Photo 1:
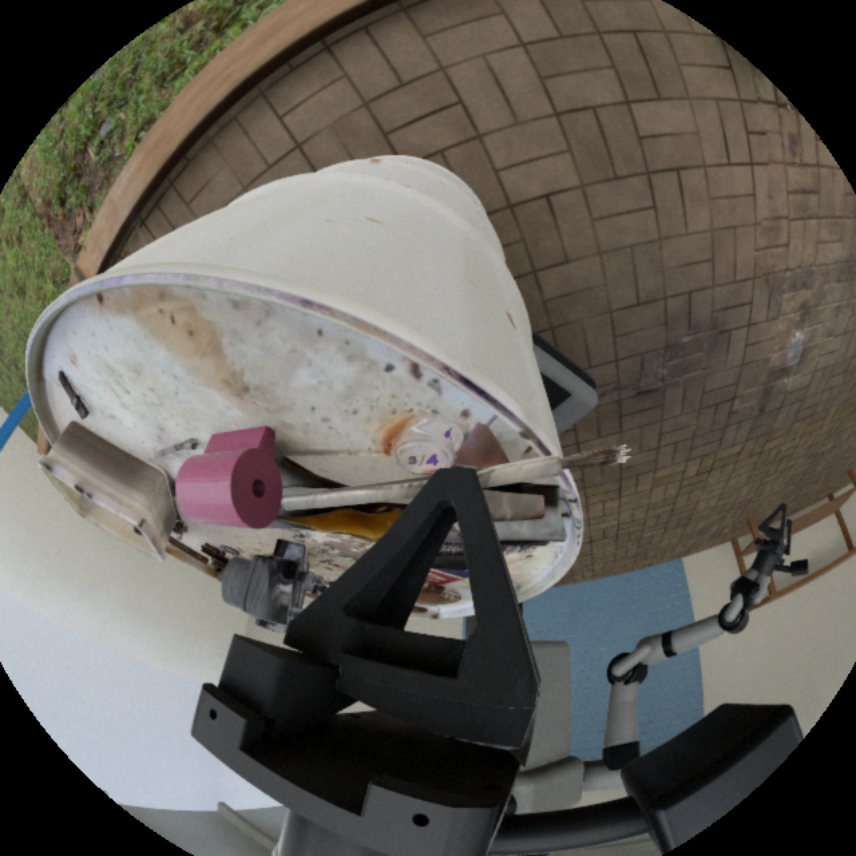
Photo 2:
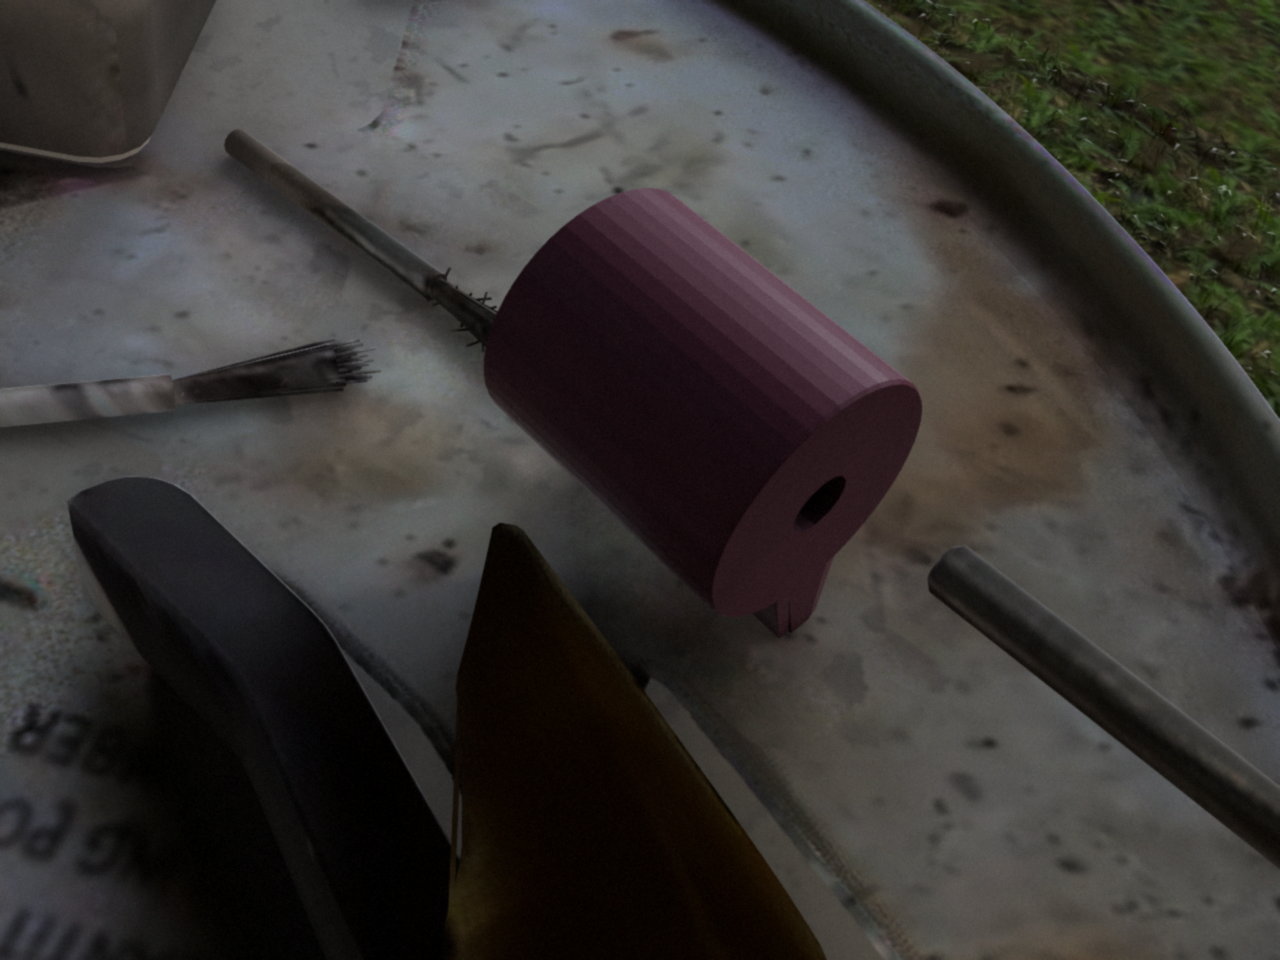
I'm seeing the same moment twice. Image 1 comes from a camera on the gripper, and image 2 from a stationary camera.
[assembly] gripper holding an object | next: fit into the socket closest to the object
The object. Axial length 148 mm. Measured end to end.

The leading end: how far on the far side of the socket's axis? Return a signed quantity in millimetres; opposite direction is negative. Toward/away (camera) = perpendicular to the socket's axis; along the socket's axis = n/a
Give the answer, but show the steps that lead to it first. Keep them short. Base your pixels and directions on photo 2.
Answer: Photo 2: leading end at [940, 562], socket at [819, 504]
Photo 1: leading end at [284, 502], socket at [258, 488]
Let g be the gap along the axis, d the offset away from photo 2's camera, and s the offset downward in photo 2
s ≈ -4.5 mm
In photo 2 it looks 16.3 mm out along the axis: 0.94 g + 0.34 d = 16.3
In photo 1 it looks 6.9 mm across the axis (down is positive): -0.99 d - 0.15 s = 6.9
Solving: g = 19.6 mm, d = -6.3 mm
=> -6.3

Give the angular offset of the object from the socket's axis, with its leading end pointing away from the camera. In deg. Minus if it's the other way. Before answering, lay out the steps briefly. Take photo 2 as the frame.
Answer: Leading end at [940, 562]
30 mm back along its center line: [1133, 722]
If it were straight, that would be at [1130, 724]
The difference has a component of 1.6 px away from the camera
At about 0.91 px/mm, that's 1.6 / 0.91 = 1.8 mm
Its rear end leans asin(1.8 / 30) = 3° that way, so its leading end points toward the camera
=> -3

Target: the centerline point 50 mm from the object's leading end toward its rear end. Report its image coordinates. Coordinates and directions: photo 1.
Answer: [381, 493]

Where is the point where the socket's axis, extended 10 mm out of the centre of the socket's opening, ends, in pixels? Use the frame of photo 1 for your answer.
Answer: [273, 488]

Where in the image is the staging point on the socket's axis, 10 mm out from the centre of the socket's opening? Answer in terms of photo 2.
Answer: [873, 550]

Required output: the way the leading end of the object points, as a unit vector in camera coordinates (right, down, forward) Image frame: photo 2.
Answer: [-0.69, -0.61, 0.38]

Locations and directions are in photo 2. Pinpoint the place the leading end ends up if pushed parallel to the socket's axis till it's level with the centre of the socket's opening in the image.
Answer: [829, 468]

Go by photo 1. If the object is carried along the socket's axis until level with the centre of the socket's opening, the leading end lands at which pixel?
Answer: [255, 502]

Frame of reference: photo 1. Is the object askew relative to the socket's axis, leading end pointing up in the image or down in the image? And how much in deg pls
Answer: Down, 3°
